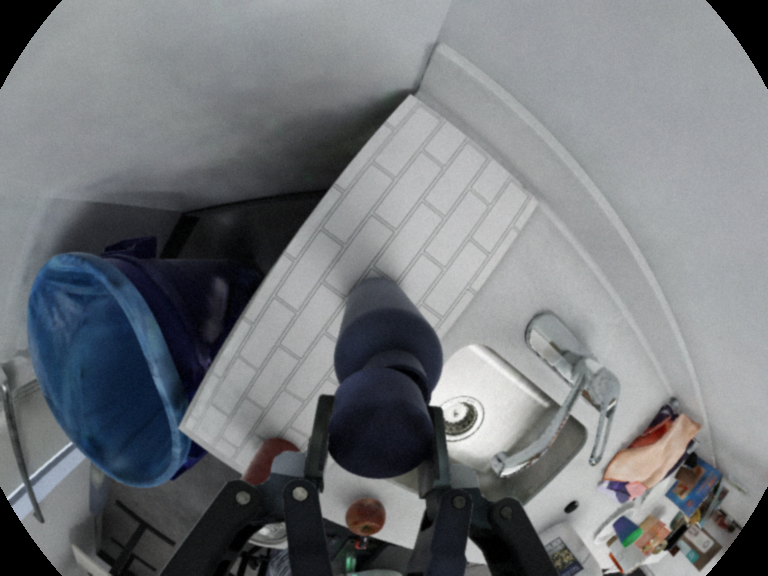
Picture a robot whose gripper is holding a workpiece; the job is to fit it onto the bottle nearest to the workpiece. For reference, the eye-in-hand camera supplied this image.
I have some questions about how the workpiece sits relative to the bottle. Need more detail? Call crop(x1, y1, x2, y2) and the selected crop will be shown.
crop(300, 290, 510, 500)
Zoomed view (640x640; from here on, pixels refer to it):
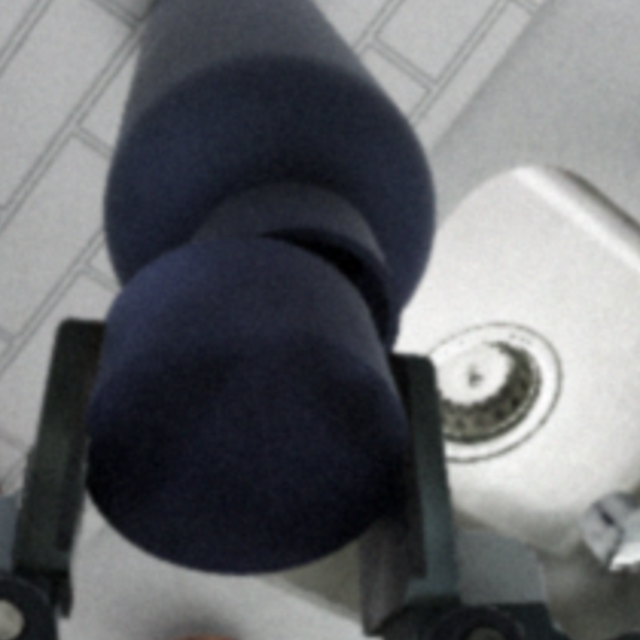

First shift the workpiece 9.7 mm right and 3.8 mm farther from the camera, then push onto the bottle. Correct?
Yes. It's already straight, so go ahead.

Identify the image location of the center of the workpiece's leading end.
[237, 357]

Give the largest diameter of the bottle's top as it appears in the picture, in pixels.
217 px

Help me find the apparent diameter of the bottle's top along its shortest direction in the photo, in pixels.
183 px

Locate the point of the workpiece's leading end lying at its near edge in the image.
[216, 235]

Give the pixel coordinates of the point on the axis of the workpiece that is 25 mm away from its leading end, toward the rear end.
[244, 458]

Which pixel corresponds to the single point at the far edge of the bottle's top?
[307, 412]

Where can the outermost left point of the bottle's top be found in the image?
[186, 342]

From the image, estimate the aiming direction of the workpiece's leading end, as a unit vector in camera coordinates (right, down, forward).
[-0.05, -0.17, 0.98]

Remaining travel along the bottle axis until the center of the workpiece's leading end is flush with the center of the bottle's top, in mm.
13.3 mm

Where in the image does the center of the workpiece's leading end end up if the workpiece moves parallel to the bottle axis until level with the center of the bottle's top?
[233, 316]
